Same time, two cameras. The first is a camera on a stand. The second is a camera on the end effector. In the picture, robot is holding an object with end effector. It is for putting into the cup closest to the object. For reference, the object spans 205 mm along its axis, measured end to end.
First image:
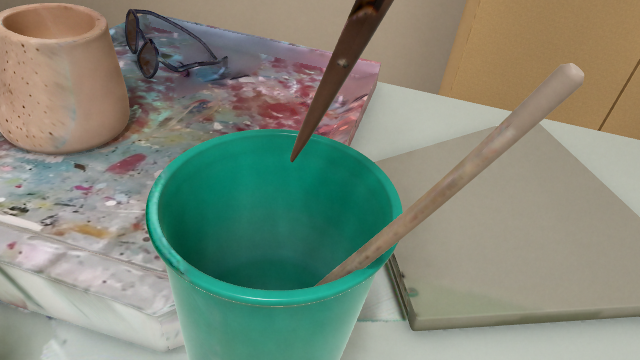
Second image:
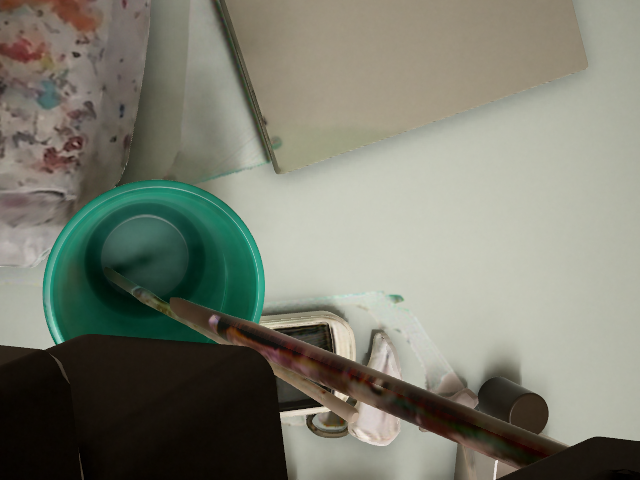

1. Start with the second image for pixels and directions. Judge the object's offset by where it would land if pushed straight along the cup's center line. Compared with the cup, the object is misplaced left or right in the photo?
Right

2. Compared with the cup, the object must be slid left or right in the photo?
Left

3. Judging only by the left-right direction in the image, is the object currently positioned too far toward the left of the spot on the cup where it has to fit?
No

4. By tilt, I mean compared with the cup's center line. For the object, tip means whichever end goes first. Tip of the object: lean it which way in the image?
Right

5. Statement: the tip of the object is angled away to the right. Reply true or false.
false

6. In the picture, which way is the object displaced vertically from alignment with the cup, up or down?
Down

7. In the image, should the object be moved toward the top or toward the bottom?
Top
